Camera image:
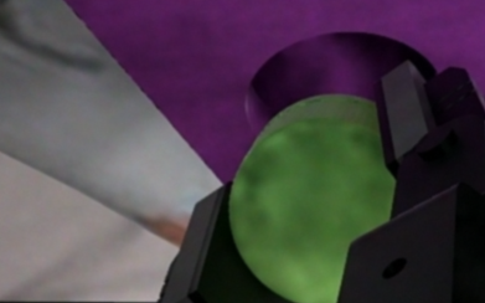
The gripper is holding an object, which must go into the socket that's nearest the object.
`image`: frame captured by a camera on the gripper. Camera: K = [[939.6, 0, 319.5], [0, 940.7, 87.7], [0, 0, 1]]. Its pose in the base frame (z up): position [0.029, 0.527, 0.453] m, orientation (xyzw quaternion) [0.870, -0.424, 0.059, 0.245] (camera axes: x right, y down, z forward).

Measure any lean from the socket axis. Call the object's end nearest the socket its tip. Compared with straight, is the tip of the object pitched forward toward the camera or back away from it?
The tip is pitched back away from the camera.

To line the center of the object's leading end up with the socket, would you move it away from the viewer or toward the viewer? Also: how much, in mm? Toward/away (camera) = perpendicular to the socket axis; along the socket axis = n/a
toward, 4.4 mm

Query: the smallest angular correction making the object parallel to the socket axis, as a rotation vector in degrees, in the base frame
[27, -18, 12]

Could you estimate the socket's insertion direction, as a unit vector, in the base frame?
[0.45, 0.05, -0.89]

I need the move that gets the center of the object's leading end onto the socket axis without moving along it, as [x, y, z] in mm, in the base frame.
[3.9, 2.0, 2.1]

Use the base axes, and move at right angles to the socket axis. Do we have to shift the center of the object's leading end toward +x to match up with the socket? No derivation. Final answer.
yes

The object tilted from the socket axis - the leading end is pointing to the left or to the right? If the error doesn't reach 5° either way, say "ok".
right

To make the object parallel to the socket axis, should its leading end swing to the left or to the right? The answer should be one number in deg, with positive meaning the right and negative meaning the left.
-6

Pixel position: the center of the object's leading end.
[337, 184]

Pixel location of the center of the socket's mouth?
[345, 106]

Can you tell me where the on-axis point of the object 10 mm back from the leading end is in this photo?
[331, 203]

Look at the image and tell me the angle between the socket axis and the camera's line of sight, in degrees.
46°

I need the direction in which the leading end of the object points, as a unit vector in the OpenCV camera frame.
[0.11, -0.19, 0.98]

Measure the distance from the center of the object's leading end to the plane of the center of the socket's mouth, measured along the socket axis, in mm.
13.3 mm

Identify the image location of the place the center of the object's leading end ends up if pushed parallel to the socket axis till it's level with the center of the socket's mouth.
[334, 125]
